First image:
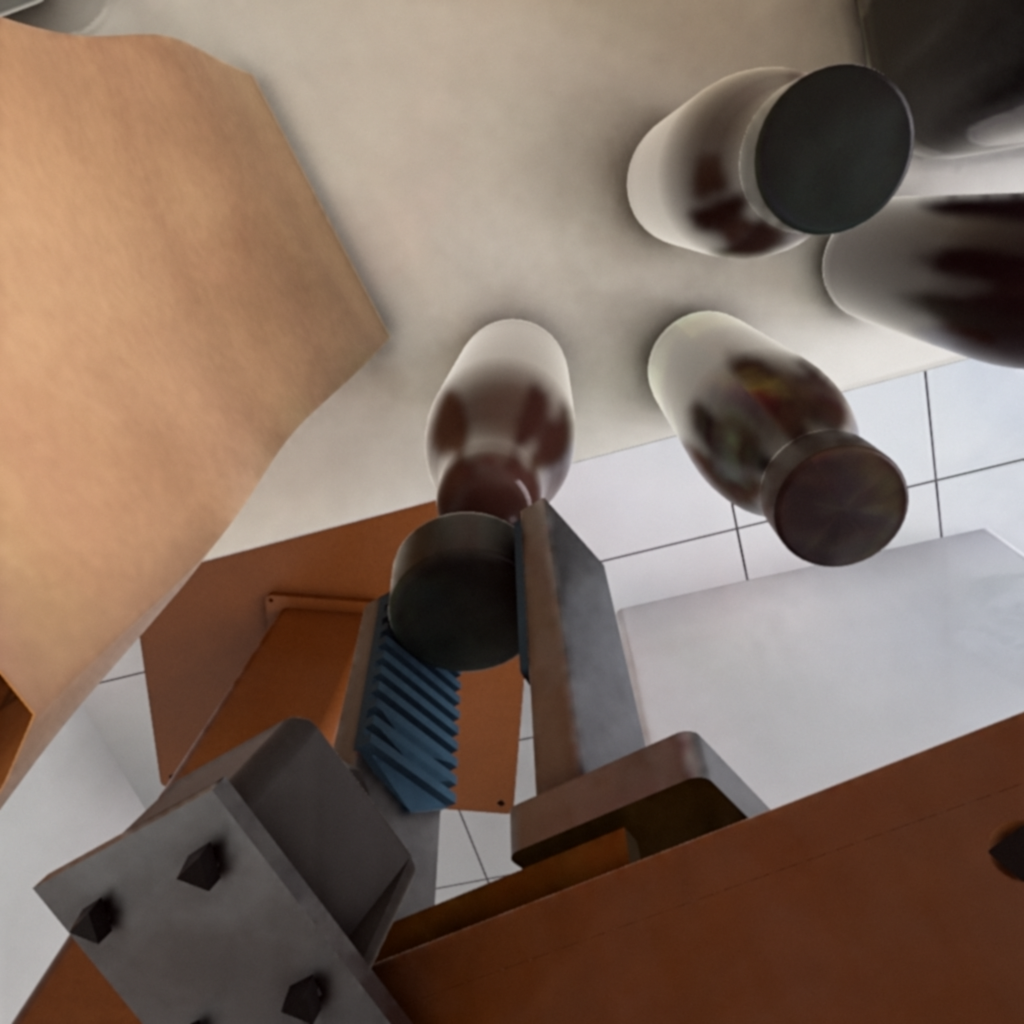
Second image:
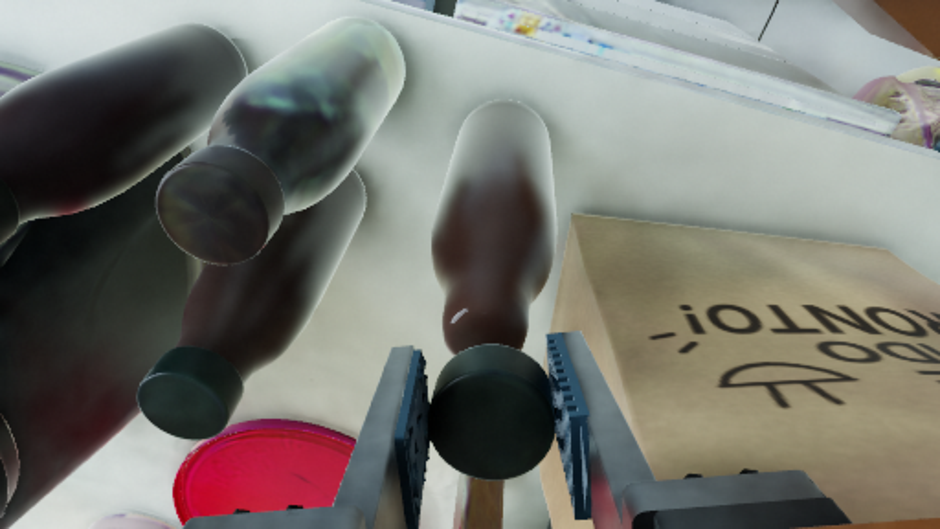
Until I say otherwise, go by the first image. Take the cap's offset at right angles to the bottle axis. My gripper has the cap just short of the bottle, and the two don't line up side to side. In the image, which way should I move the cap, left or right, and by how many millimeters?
Right, 1.9 mm
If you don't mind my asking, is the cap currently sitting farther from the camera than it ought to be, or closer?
farther
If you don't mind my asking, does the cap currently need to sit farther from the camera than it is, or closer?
closer
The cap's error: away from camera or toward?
Away from the camera.
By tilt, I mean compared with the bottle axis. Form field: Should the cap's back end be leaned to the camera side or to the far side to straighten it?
The back end should be leaned 8.0° to the camera side.
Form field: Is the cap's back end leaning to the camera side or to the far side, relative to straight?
The back end leans 8.0° to the far side.
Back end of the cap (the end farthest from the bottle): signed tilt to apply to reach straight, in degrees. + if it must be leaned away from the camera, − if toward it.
-8.0°
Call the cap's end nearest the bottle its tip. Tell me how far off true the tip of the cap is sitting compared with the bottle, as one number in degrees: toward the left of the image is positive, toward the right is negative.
8.2°
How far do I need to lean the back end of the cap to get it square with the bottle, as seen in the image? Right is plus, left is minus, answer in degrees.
-8.2°
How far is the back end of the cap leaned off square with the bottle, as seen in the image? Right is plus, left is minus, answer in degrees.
8.2°
